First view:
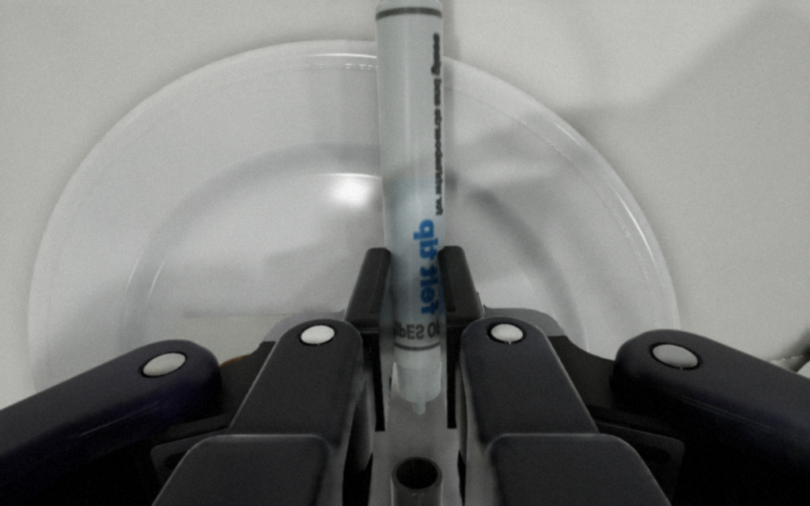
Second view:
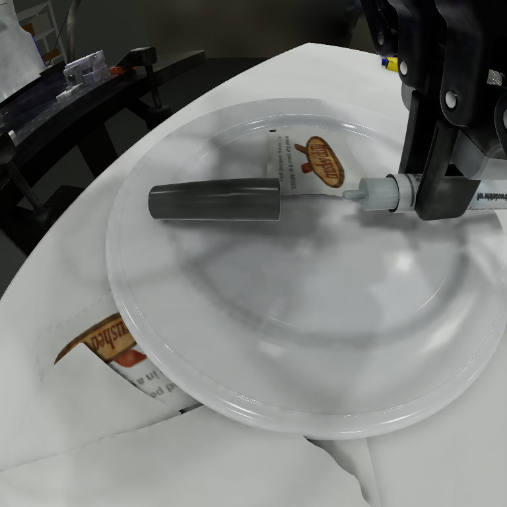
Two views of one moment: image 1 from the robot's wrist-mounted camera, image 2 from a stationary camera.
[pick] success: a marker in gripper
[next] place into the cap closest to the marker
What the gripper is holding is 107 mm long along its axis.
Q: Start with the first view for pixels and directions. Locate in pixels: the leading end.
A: x=419, y=413
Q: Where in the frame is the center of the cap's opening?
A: x=416, y=473
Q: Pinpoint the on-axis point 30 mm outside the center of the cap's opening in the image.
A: x=416, y=378
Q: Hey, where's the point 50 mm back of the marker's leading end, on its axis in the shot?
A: x=414, y=235
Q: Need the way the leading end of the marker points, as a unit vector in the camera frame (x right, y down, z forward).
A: [0.03, 0.95, 0.31]
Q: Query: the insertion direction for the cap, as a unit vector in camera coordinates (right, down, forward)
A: [0.01, 0.98, 0.20]
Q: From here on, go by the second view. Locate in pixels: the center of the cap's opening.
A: x=279, y=199
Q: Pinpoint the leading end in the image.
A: x=342, y=195
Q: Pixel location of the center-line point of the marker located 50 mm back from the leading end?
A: x=456, y=192
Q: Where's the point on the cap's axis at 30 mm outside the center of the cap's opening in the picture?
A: x=361, y=201
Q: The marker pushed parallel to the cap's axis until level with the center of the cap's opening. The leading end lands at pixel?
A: x=279, y=193
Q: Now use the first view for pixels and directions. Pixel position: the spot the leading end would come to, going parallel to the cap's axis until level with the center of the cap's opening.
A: x=419, y=482
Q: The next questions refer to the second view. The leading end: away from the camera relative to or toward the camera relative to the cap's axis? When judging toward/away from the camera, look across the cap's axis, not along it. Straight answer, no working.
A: Toward
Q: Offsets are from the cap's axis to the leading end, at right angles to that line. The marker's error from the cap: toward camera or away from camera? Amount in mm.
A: Toward camera, 2.9 mm.
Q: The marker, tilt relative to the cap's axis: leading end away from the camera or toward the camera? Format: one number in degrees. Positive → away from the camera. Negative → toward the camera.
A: 3.5
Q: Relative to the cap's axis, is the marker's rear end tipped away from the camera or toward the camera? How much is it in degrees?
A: Toward, 3.5 degrees
